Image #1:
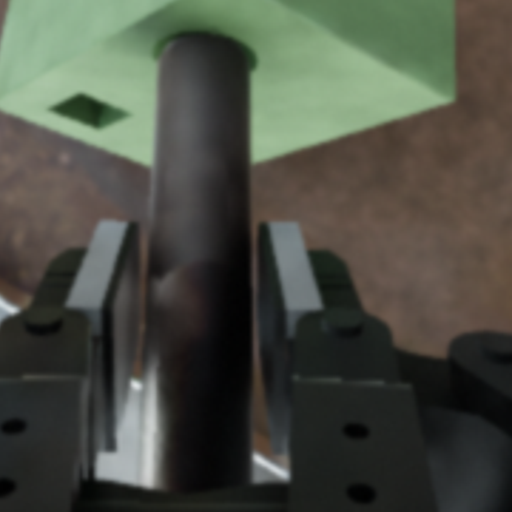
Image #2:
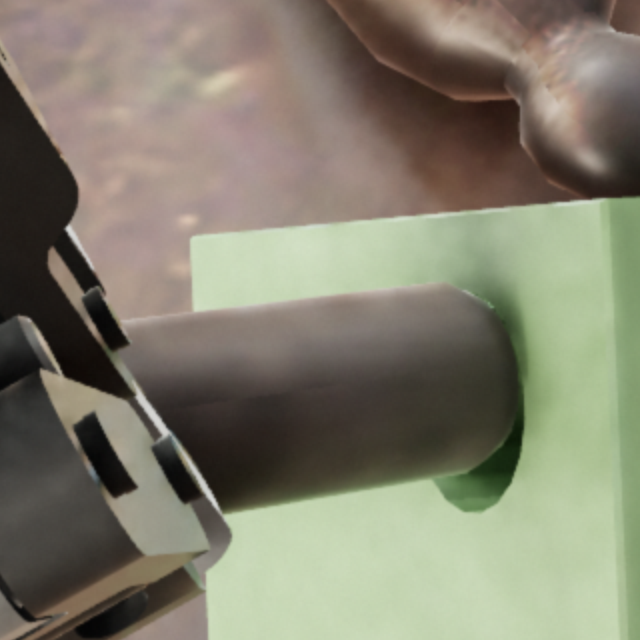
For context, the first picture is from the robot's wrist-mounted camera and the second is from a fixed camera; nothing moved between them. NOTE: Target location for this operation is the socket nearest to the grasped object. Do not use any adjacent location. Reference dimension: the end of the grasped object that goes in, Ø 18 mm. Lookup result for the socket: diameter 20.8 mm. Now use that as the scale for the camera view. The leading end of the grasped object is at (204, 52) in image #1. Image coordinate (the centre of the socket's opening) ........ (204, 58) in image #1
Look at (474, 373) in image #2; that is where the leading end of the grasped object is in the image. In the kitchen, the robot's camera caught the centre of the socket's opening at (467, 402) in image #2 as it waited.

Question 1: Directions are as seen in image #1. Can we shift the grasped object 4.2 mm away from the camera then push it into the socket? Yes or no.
No. Swing the grasped object's back end 4.8° left, pivoting on its leading end. Then make that move, and push it straight in.
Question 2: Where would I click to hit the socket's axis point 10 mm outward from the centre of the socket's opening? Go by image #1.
(199, 103)
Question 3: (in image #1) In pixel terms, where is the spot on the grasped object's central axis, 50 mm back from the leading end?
(198, 314)
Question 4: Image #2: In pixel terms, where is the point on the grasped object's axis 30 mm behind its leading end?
(190, 415)
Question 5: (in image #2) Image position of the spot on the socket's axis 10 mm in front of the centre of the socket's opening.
(373, 407)
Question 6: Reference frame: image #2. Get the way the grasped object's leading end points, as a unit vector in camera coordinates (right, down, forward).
[0.86, -0.12, 0.50]
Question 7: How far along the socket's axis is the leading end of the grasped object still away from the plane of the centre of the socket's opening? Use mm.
0.9 mm
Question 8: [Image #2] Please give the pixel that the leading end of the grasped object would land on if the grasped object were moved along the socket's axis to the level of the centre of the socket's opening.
(482, 373)
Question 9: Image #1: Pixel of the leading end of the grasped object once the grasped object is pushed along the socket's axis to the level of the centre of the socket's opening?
(204, 48)
